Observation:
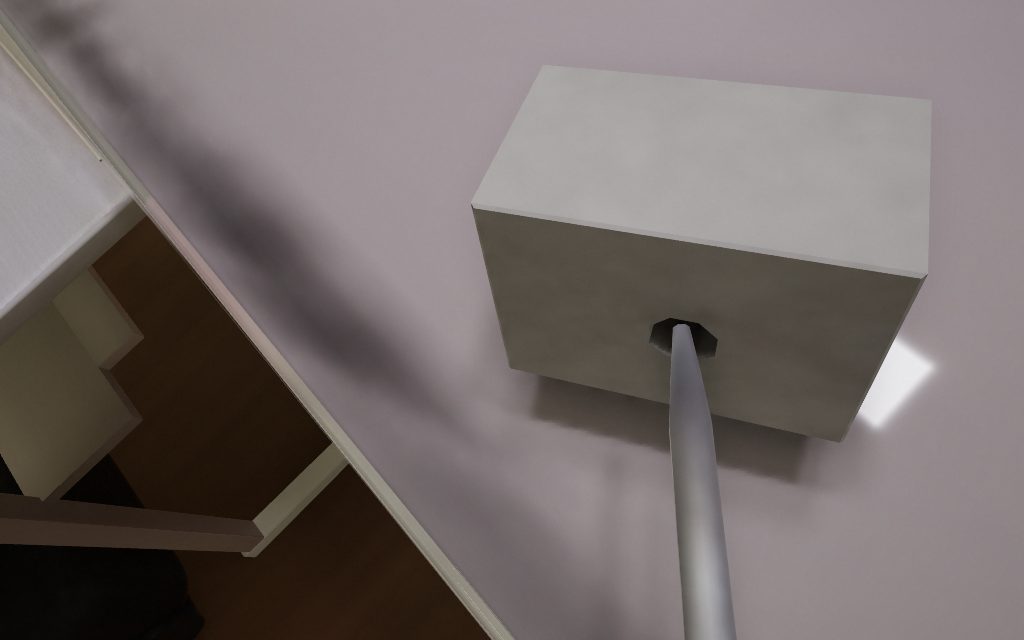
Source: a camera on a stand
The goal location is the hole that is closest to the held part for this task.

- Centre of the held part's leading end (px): [680, 326]
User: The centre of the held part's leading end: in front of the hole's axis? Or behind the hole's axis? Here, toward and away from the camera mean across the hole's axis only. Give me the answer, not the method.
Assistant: In front
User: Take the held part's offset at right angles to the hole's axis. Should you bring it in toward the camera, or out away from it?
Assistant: Out away from it
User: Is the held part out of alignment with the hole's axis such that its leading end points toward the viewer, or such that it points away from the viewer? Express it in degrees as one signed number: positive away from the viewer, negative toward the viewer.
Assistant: 0
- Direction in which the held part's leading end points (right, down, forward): [0.06, -0.81, 0.59]
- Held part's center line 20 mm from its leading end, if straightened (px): [653, 433]
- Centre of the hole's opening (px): [682, 341]
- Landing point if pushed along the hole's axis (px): [685, 308]
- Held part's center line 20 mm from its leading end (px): [691, 439]
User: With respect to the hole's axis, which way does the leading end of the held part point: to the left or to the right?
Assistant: Left
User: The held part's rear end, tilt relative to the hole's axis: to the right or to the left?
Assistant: Right
